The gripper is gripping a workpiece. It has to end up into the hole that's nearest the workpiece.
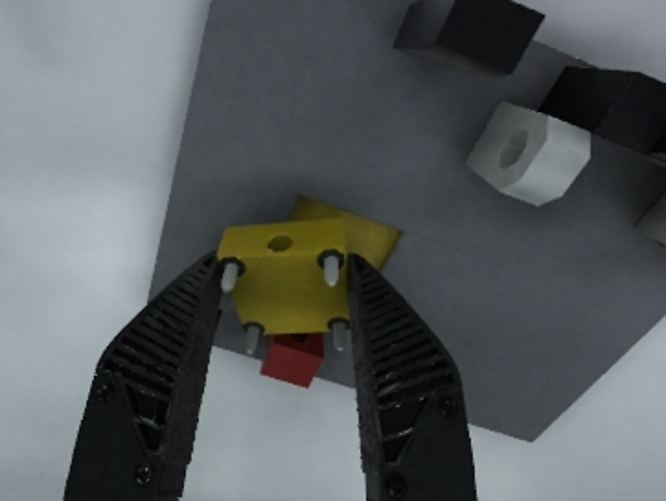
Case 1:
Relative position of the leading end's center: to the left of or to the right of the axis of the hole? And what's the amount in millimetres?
16.7 mm left
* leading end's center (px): [292, 264]
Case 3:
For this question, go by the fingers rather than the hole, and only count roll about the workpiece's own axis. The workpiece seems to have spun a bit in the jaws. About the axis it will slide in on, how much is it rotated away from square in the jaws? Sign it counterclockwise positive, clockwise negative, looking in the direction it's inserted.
8.7°
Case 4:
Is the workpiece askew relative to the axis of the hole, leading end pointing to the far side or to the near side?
near side
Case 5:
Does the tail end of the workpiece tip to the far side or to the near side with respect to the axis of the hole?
far side
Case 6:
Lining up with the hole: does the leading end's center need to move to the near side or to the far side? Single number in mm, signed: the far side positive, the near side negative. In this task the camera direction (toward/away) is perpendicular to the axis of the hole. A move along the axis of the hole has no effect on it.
1.2
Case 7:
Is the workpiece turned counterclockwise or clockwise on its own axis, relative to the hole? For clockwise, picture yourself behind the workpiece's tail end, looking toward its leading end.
counterclockwise
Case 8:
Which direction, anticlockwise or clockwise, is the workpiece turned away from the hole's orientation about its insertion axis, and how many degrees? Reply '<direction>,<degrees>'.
anticlockwise,27.4
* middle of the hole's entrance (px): [330, 259]
